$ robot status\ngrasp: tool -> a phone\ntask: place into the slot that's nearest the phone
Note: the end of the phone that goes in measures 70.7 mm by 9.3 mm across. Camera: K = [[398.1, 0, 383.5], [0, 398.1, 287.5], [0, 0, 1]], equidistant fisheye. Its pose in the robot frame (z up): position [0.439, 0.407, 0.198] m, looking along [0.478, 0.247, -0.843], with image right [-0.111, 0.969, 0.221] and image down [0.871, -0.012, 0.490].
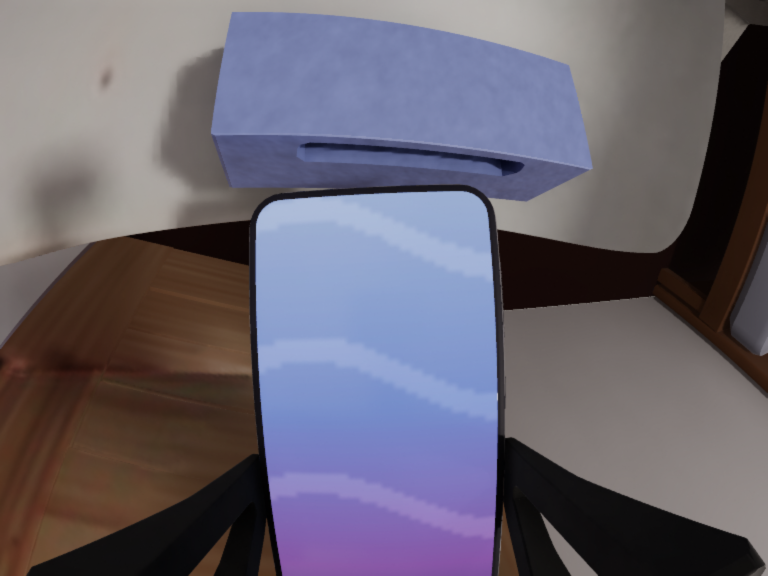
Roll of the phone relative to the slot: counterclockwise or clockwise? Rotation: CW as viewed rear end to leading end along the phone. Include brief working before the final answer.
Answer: Across its leading end, its midline runs from x=269, y=195 to x=475, y=185
Matched to the slot, that would run from x=264, y=186 to x=466, y=194
So it's rolled about 15° counterclockwise
Answer: counterclockwise

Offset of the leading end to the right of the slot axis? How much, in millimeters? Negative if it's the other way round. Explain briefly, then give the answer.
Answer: Leading end at x=371, y=188, slot at x=418, y=159
Gap along the axis ≈ 12.3 mm
Pushed straight in, it lands at x=370, y=149
Its miss has a component of 48.3 px left
Scale that way ≈ 3.31 px/mm
Offset = 48.3 / 3.31 = 14.6 mm
Answer: -14.6

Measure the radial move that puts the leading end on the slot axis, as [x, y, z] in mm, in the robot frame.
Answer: [2.4, 16.5, -3.4]

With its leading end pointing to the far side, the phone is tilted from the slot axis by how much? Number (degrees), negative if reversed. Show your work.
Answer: If it were straight, the phone would be seen about 71° from end-on
It's seen about 71° from end-on
Its rear end leans 71 - 71 = 0°
Answer: 0

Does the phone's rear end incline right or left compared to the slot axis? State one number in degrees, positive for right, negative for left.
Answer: 0

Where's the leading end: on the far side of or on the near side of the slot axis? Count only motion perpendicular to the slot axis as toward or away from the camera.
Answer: near side

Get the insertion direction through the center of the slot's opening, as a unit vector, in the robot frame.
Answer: [-0.82, 0.00, -0.57]
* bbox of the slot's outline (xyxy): [296, 142, 529, 177]
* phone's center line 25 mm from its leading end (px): x=373, y=275
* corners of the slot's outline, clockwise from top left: x=298, y=142, x=529, y=163, x=508, y=177, x=296, y=161
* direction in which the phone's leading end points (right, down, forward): [-0.04, -1.00, 0.08]
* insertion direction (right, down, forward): [-0.03, -1.00, 0.09]
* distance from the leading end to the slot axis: 17.0 mm
